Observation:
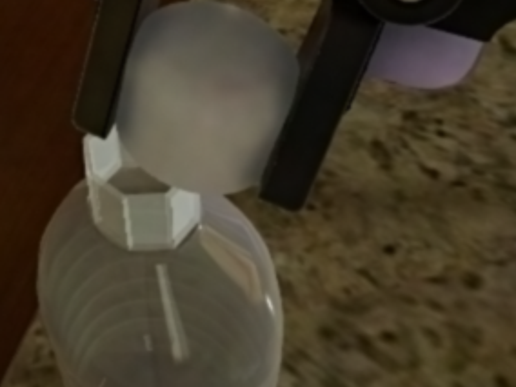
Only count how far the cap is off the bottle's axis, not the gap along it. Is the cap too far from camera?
No

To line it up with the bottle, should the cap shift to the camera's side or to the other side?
the other side

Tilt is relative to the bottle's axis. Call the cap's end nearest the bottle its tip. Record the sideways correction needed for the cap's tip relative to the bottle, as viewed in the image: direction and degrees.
Right, 11°

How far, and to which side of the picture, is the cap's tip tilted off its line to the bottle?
11° to the left

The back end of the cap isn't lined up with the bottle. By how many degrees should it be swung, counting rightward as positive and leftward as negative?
-11°

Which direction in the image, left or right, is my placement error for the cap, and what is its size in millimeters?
Right, 10 mm
